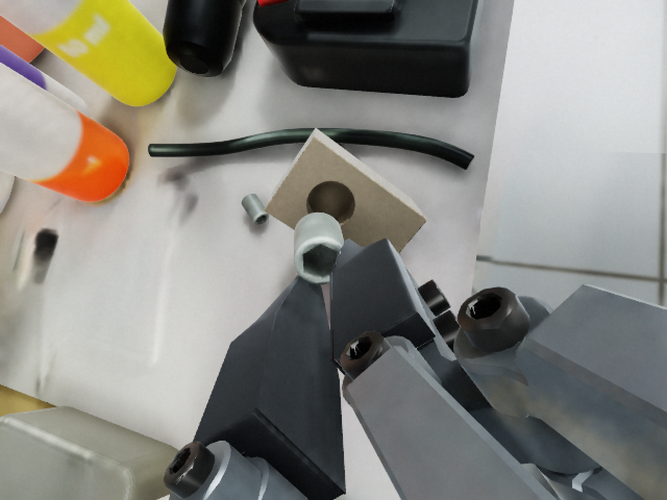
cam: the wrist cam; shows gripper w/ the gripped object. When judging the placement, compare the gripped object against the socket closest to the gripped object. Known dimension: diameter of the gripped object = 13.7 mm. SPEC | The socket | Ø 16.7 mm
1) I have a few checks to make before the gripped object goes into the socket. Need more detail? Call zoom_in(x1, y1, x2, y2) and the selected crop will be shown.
zoom_in(260, 160, 410, 310)
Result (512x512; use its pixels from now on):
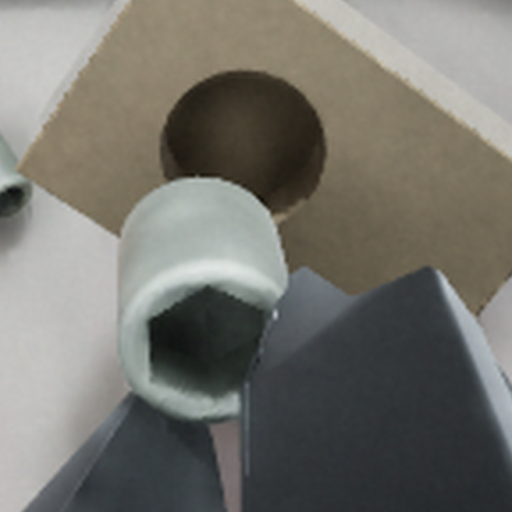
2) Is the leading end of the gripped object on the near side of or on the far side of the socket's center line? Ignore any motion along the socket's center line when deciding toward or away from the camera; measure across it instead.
far side
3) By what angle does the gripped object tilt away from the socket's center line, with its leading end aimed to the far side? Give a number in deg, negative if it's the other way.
-5
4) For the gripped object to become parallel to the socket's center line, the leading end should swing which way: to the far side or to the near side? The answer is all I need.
far side
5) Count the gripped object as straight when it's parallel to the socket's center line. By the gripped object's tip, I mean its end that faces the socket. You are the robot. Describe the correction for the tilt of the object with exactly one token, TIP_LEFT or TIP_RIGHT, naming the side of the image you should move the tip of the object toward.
TIP_RIGHT
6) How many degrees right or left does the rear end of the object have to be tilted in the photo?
4° left.
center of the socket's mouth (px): (243, 152)
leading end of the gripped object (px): (198, 249)
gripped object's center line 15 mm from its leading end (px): (208, 333)
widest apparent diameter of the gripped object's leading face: 162 px
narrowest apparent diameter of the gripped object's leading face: 146 px
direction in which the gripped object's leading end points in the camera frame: [-0.08, -0.46, 0.88]
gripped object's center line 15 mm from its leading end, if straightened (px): (195, 318)
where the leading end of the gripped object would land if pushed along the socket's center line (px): (202, 170)
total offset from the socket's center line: 4.6 mm
